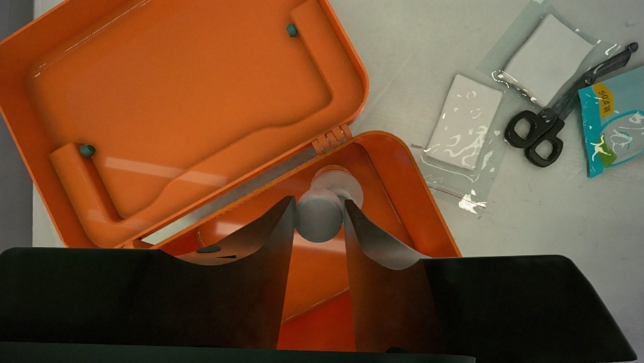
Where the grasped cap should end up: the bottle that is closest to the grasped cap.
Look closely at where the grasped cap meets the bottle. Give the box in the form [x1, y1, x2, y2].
[260, 140, 390, 270]
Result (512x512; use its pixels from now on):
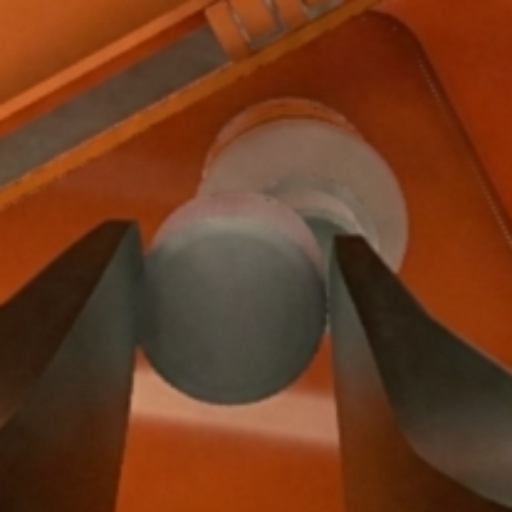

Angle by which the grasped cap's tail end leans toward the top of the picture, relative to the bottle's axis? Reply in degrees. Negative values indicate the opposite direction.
0.4

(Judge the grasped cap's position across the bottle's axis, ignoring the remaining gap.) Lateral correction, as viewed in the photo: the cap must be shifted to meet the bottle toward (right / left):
Right

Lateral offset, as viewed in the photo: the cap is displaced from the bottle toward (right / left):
Left

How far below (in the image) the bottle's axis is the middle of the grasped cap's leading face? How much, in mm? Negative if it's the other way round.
-4

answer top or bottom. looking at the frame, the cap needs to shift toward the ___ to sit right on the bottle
bottom

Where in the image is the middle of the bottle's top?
(309, 272)

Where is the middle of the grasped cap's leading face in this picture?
(234, 278)

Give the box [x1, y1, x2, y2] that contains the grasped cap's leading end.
[145, 189, 324, 365]

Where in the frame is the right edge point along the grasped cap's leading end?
(324, 279)

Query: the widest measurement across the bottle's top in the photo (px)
132

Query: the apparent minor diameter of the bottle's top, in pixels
127

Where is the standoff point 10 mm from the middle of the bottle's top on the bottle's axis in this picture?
(313, 287)

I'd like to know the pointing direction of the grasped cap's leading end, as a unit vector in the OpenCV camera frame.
[0.03, -0.13, 0.99]

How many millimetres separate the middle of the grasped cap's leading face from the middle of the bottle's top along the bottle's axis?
Can't tell exactly from nearly end-on: roughly 13 to 33 mm. A side view would settle it.

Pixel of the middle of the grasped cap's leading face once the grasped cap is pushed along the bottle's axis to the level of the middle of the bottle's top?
(235, 251)

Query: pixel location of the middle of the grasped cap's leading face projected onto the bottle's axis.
(316, 301)

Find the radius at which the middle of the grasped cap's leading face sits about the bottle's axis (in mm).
13
